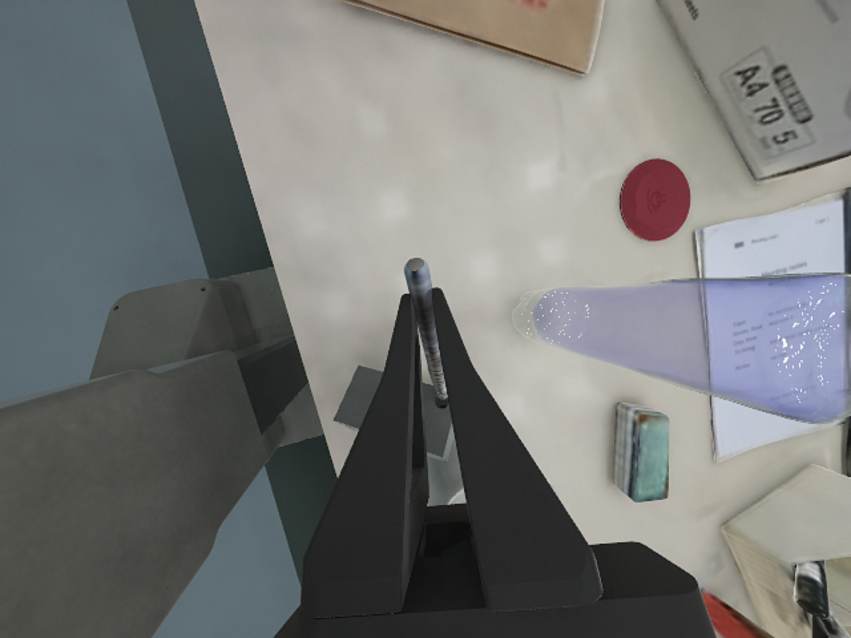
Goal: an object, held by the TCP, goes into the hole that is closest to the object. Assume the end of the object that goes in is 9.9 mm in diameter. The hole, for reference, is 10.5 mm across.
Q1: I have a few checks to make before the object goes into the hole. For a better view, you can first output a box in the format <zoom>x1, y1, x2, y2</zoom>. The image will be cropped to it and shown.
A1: <zoom>380, 310, 520, 450</zoom>
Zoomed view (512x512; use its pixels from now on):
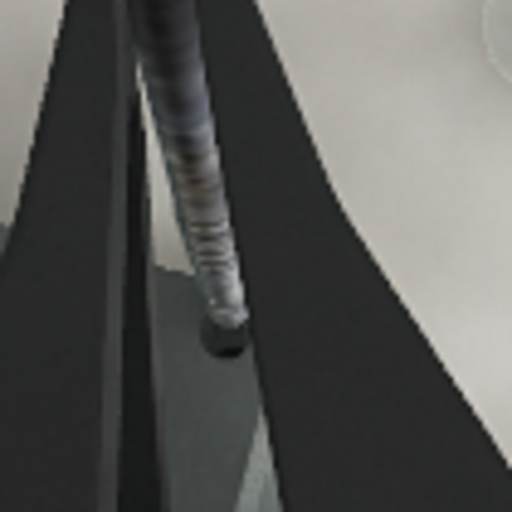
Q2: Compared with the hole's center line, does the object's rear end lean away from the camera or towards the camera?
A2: away
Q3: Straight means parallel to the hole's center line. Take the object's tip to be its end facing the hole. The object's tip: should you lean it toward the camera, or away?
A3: away
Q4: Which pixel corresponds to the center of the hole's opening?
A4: [225, 333]
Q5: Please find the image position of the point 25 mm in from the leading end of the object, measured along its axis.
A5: [219, 259]
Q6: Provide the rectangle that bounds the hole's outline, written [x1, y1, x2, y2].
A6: [199, 307, 251, 359]
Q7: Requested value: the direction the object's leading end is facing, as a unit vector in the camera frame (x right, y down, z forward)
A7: [0.12, 0.56, 0.82]
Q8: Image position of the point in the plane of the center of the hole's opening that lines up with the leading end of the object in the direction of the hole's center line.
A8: [233, 323]
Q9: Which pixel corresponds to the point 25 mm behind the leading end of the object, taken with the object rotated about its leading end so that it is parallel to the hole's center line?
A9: [218, 265]
